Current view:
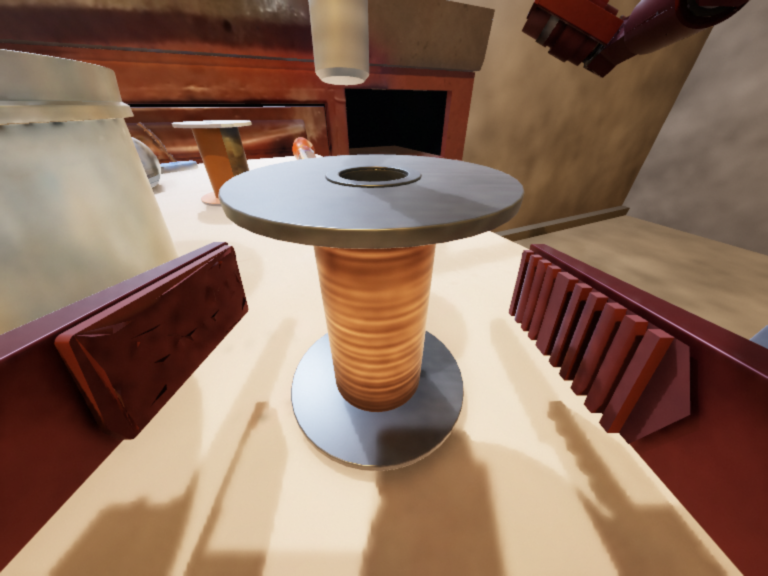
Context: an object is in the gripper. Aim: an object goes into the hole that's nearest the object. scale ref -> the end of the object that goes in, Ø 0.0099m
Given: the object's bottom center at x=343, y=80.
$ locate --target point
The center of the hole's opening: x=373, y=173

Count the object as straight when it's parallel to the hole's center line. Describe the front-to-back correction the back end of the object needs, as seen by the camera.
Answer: Leaning toward the camera
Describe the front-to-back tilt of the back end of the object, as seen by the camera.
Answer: Leaning away from the camera
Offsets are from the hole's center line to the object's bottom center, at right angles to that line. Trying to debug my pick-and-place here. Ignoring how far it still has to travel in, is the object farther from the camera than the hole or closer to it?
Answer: Farther
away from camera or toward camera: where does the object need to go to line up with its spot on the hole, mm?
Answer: toward camera, 7.7 mm
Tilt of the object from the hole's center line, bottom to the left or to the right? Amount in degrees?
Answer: 0°
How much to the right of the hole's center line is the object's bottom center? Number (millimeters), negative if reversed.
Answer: -5.1
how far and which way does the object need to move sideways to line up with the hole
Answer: 5.1 mm right
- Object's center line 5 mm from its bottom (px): x=341, y=46
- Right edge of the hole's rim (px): x=408, y=172
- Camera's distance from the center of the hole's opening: 5.7 cm
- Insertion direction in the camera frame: [0.00, 0.82, 0.57]
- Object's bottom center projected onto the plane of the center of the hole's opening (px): x=348, y=166
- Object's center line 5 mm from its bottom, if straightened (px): x=340, y=45
